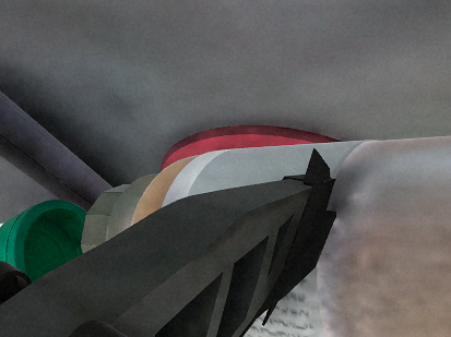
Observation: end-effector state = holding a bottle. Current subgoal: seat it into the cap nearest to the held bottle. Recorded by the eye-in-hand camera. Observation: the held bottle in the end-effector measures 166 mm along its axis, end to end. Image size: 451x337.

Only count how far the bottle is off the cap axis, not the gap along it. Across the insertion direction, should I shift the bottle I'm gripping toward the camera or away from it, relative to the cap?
I should shift it toward the camera.

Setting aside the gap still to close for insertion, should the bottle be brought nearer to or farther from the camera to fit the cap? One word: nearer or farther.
nearer

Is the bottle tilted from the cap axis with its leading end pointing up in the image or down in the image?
up

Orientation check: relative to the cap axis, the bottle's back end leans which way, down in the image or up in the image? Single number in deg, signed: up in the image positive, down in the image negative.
-14

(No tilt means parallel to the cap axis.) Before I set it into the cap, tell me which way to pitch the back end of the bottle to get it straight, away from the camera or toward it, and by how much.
Away from the camera by 5°

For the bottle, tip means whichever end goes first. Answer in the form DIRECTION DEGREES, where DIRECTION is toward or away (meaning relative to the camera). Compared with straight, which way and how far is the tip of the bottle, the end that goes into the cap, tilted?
away 5
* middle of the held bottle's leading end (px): [124, 239]
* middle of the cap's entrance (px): [66, 257]
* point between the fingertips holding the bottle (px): [381, 234]
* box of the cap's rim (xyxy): [23, 208, 105, 307]
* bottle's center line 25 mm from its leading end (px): [181, 243]
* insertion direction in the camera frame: [-0.73, 0.24, 0.64]
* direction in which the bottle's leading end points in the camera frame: [-0.73, -0.02, 0.68]
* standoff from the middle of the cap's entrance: 23.0 mm
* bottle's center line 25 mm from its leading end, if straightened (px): [182, 221]
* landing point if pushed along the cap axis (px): [79, 252]
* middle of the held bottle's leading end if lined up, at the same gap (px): [111, 243]
